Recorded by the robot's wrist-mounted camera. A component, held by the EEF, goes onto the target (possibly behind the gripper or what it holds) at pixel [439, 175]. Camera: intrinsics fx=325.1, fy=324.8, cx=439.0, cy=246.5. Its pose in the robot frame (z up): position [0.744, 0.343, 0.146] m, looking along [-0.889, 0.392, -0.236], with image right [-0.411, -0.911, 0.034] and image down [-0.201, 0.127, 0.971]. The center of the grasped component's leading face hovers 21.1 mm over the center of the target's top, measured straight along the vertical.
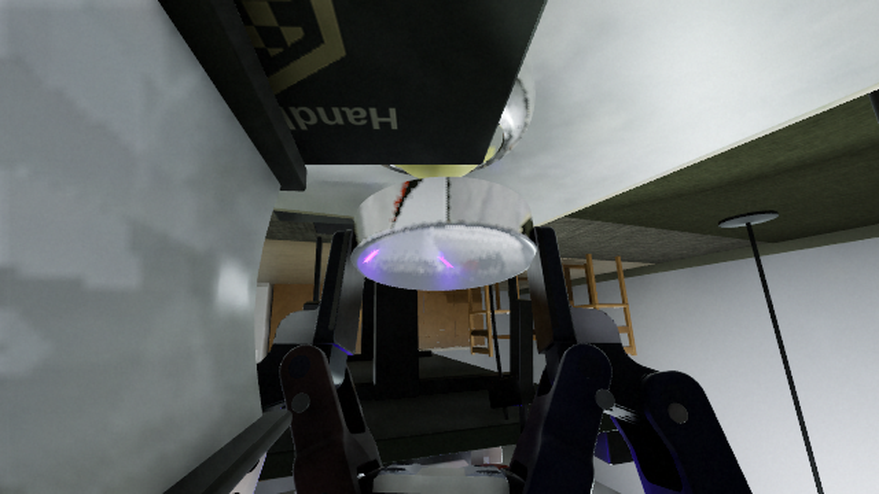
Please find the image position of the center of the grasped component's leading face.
(442, 228)
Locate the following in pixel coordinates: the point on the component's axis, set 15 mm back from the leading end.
(444, 266)
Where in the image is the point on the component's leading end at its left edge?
(356, 231)
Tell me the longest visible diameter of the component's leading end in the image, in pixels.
177 px
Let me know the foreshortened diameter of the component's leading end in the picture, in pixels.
82 px
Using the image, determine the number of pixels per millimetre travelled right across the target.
2.6
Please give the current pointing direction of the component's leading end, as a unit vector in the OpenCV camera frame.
[-0.03, -0.92, 0.40]
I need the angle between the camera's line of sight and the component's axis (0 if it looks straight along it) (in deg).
63°
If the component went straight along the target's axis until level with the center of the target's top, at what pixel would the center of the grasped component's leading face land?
(440, 175)
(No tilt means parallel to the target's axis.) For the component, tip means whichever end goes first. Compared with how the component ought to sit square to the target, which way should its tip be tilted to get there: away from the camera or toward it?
Toward it
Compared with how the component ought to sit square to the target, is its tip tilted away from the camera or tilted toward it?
Away from the camera
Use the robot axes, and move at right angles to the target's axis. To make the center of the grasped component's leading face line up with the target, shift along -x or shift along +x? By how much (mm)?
0 mm
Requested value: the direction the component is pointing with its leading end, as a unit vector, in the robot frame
[-0.16, 0.07, -0.99]
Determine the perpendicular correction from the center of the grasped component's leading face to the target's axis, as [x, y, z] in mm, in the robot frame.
[0.1, 0.3, 0.0]
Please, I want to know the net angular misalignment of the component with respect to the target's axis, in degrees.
10°
